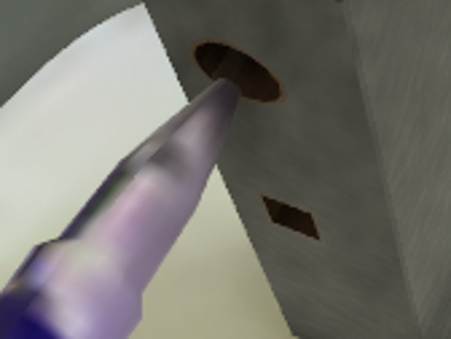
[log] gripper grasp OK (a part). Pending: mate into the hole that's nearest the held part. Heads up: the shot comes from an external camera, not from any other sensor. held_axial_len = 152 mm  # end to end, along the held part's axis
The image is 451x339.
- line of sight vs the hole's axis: 65°
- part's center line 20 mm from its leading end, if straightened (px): [129, 248]
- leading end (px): [229, 87]

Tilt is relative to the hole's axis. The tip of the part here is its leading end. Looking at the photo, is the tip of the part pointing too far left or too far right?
It's pointing too far right.

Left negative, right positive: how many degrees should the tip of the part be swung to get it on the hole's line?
-3°
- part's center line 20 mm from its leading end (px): [124, 235]

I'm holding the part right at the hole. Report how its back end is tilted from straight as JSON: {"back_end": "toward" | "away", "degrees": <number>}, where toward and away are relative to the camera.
{"back_end": "toward", "degrees": 6}

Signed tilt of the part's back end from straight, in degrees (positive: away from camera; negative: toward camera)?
-6°
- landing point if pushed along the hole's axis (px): [237, 73]
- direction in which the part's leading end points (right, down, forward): [0.51, -0.75, 0.42]
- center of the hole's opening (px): [237, 73]
